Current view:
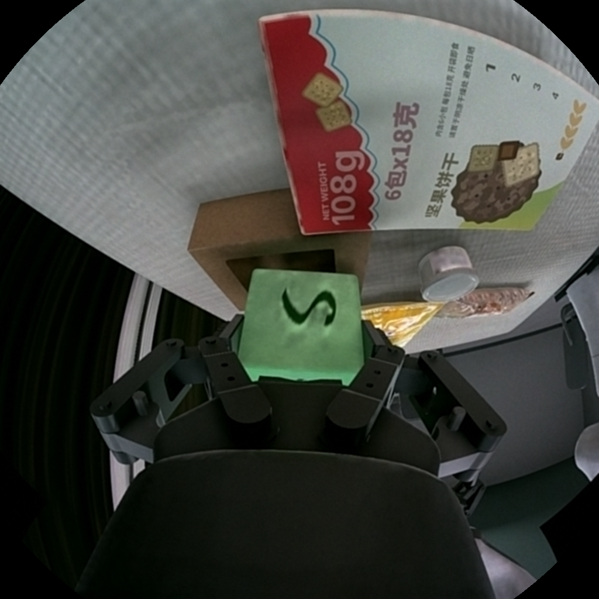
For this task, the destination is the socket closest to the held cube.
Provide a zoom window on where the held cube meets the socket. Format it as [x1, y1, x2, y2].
[160, 200, 430, 470]
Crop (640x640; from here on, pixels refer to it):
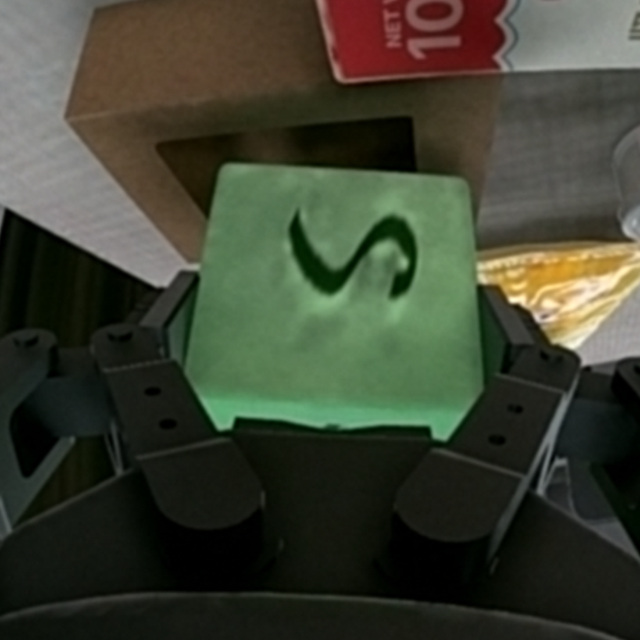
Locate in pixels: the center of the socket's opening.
[304, 191]
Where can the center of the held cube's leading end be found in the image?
[342, 236]
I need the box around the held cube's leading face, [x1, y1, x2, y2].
[221, 159, 473, 293]
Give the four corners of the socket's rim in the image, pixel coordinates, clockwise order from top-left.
[151, 143], [423, 114], [422, 230], [223, 246]
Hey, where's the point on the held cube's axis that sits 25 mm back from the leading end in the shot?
[338, 303]
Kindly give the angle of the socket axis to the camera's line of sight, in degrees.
61
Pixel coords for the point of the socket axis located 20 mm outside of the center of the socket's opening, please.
[304, 251]
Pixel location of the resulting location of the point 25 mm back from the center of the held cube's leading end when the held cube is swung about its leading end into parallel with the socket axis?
[344, 309]
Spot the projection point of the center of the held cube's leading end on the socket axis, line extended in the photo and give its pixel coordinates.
[304, 216]
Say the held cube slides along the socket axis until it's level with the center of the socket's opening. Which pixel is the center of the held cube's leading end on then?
[341, 212]
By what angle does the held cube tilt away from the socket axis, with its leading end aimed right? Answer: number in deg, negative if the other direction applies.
4
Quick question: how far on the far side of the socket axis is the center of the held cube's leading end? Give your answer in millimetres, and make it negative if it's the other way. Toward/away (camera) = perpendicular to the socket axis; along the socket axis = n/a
14.6
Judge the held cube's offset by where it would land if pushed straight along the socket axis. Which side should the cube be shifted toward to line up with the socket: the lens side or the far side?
the lens side
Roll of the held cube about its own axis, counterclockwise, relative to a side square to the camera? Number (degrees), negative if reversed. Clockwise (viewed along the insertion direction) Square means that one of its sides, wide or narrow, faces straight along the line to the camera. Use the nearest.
-1
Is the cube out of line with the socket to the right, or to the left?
right
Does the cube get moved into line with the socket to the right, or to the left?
left
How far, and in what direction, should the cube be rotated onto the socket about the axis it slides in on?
9 degrees counterclockwise
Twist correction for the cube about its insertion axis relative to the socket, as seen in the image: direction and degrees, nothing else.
counterclockwise 9°
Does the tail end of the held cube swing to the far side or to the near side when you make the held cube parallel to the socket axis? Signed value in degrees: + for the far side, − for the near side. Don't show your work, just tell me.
10
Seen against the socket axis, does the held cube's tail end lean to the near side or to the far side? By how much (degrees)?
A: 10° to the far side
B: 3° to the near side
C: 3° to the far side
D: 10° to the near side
D
